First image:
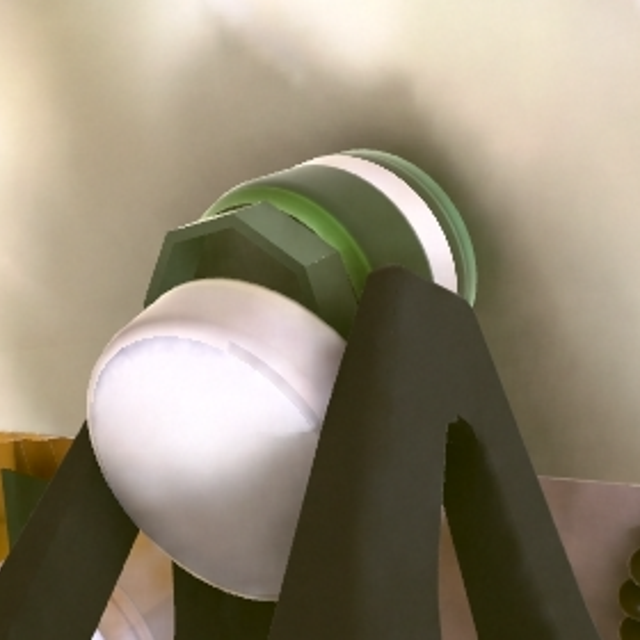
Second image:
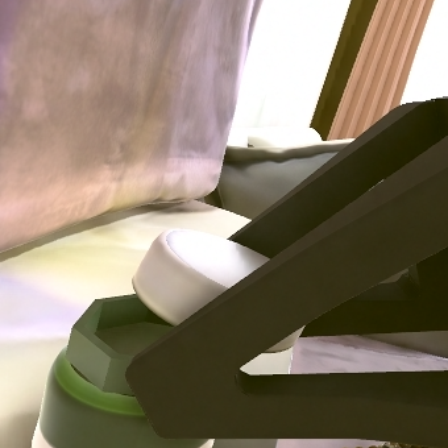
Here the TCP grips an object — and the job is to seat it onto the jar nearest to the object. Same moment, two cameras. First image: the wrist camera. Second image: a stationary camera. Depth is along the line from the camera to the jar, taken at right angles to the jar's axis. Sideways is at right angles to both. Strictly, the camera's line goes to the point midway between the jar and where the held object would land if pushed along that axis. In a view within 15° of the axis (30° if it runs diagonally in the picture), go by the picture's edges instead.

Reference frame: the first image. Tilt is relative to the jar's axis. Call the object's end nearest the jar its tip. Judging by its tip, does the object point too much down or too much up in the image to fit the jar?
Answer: up
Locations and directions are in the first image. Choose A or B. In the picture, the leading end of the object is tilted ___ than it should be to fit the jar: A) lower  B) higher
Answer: B
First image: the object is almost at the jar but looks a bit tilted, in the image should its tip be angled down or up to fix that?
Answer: its tip should be angled down.
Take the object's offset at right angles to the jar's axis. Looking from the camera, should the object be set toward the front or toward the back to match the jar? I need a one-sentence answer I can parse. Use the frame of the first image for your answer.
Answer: It should be set toward the back.
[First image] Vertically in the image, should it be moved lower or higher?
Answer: Higher
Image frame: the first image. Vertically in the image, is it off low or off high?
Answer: Low
